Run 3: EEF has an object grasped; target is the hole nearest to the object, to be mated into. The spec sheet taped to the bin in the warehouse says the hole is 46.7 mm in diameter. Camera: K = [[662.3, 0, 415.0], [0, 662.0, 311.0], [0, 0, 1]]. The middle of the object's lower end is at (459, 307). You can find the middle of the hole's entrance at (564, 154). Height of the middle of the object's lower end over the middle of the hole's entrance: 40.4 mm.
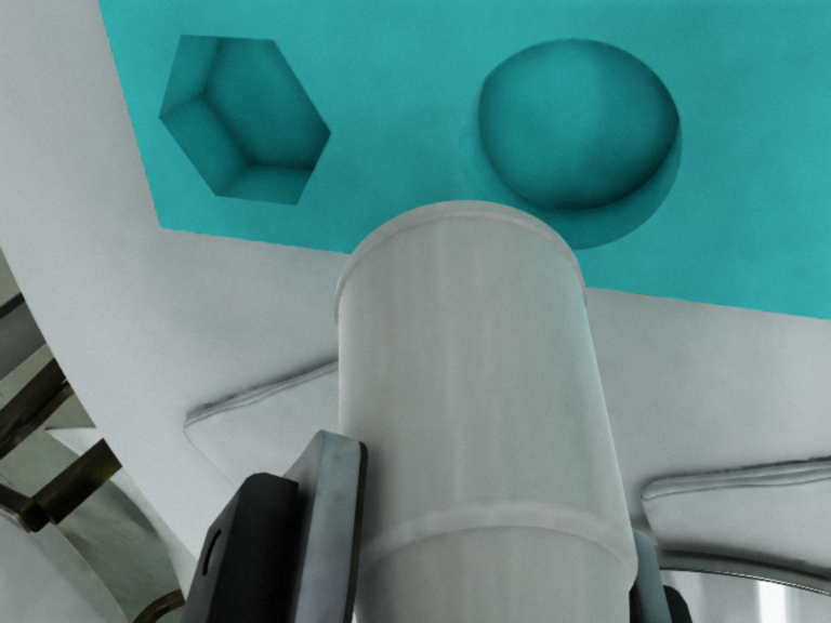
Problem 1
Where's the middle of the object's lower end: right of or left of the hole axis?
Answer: Left

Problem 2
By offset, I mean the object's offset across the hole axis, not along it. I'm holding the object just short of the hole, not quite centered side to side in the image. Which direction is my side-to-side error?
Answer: Leftward.

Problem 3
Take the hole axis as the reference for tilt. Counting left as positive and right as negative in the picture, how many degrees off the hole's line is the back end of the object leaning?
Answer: -18°

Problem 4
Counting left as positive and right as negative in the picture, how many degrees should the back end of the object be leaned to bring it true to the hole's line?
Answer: 18°

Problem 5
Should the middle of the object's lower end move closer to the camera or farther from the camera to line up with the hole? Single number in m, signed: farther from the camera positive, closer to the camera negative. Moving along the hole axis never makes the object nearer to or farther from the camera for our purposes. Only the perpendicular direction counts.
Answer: -0.017

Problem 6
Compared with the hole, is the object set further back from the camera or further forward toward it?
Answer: Further back

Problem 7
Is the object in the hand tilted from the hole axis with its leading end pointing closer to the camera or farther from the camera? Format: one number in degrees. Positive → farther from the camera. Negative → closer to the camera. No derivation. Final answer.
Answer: -1
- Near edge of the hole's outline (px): (607, 43)
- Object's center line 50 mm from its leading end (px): (486, 564)
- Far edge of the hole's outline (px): (530, 244)
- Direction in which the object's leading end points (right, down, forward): [-0.02, -0.65, 0.76]
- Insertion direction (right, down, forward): [0.28, -0.56, 0.78]
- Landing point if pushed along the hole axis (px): (499, 209)
